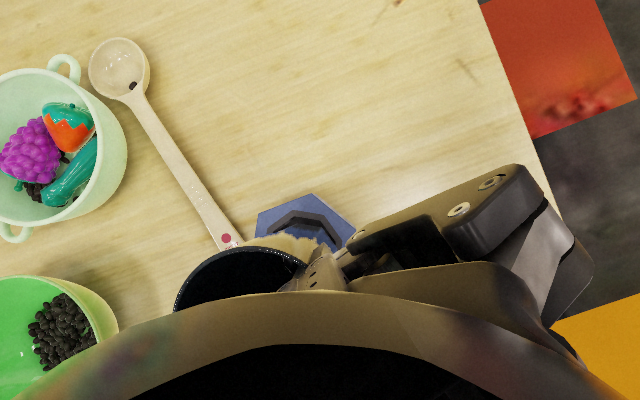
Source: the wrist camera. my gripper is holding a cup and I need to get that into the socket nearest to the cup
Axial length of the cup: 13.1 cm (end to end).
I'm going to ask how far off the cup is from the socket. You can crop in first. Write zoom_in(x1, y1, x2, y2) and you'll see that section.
zoom_in(230, 190, 390, 350)
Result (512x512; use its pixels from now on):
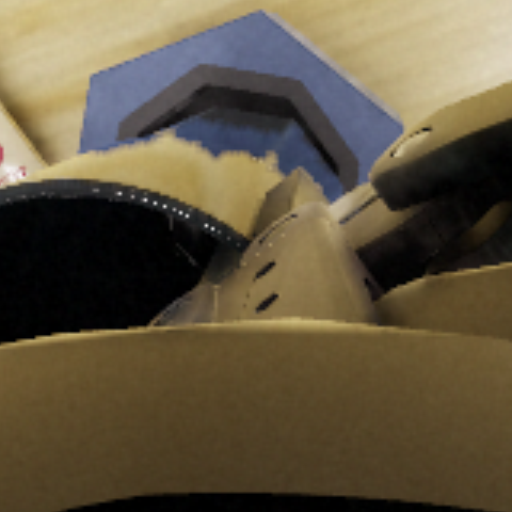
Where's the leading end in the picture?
(241, 207)
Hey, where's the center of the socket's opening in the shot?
(230, 192)
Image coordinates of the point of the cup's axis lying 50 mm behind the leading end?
(202, 269)
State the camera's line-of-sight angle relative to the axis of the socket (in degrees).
12°
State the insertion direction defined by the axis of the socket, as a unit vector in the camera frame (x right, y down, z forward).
[0.08, 0.01, 1.00]
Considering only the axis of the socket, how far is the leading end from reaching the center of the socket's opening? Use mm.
Unclear when looking along the axis: about 4 to 34 mm. A side view would settle it.
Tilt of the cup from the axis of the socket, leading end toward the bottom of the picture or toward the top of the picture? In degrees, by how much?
Up, 5°
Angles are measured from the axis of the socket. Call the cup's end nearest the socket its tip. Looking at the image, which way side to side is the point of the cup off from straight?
Right
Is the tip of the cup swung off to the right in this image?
Yes.
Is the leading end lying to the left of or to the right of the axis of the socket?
Right
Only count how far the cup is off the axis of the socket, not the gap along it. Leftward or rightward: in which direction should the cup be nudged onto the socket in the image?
Leftward
